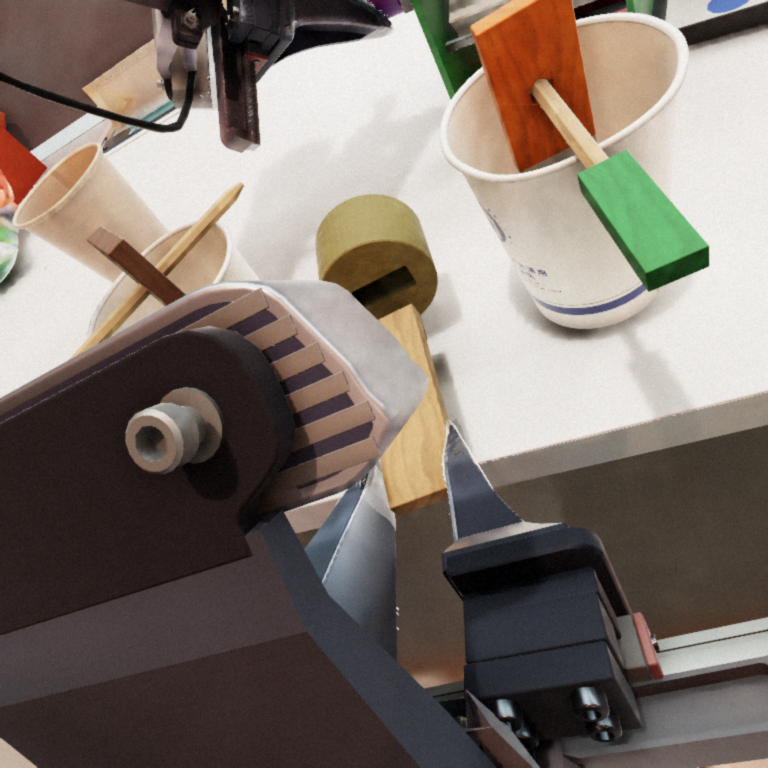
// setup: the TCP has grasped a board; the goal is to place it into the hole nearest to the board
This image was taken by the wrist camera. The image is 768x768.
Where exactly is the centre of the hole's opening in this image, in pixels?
[379, 290]
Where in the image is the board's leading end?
[387, 321]
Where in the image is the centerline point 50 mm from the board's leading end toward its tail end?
[410, 423]
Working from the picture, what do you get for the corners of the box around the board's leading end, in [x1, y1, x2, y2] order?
[355, 302, 419, 339]
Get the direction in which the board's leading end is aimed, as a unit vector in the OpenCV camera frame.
[-0.16, -0.79, 0.59]
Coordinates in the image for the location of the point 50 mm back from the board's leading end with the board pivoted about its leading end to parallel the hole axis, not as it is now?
[408, 418]
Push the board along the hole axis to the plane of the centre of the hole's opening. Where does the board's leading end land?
[383, 301]
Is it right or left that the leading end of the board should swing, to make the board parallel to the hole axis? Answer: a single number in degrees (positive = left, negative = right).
0
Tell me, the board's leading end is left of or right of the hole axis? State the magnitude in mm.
right, 0.5 mm
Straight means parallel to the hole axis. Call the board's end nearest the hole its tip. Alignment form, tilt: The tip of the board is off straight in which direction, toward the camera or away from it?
The tip is off straight by 4° toward the camera.
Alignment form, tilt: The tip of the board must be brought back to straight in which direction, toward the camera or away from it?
The tip must be brought back 4° away from the camera.
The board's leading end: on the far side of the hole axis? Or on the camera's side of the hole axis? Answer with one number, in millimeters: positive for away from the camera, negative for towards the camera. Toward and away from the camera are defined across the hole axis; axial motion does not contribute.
6.3
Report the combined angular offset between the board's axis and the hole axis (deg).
4°
